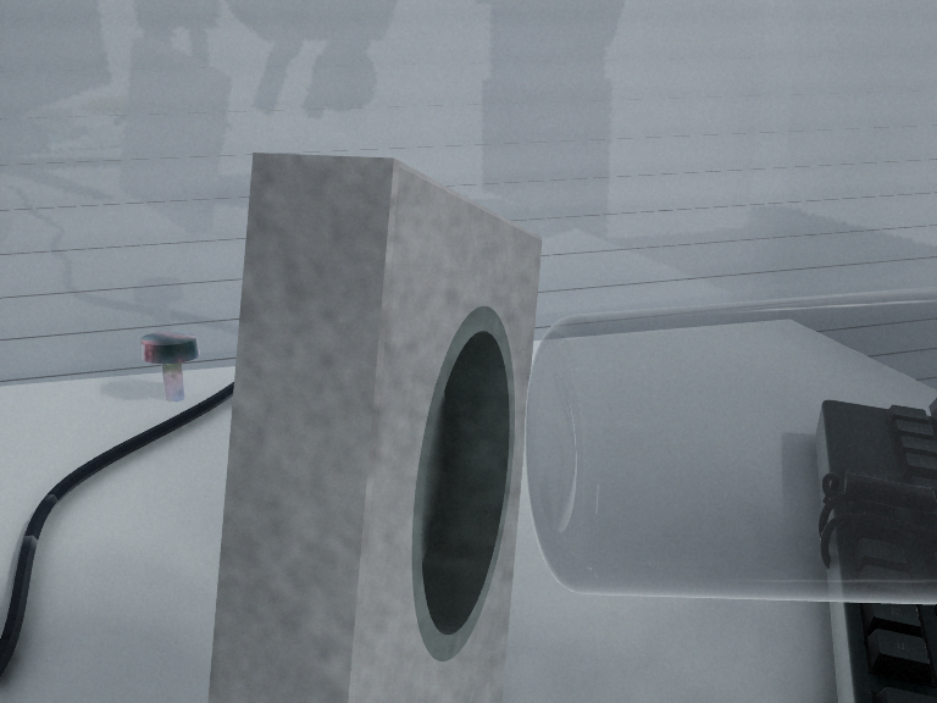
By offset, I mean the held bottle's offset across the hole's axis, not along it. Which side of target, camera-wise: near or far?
Far.

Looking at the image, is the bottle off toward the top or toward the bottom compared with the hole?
It's off toward the top of the image.

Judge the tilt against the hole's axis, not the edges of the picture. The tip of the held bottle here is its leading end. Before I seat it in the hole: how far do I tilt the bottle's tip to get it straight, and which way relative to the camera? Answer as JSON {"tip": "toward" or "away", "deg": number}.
{"tip": "toward", "deg": 5}

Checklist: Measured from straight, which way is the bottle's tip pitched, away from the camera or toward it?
The tip is pitched 5° away from the camera.

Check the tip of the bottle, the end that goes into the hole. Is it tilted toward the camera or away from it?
Away from it

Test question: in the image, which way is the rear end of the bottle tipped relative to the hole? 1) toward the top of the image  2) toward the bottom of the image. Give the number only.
1

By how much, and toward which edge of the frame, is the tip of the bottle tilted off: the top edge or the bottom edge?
8° toward the bottom edge
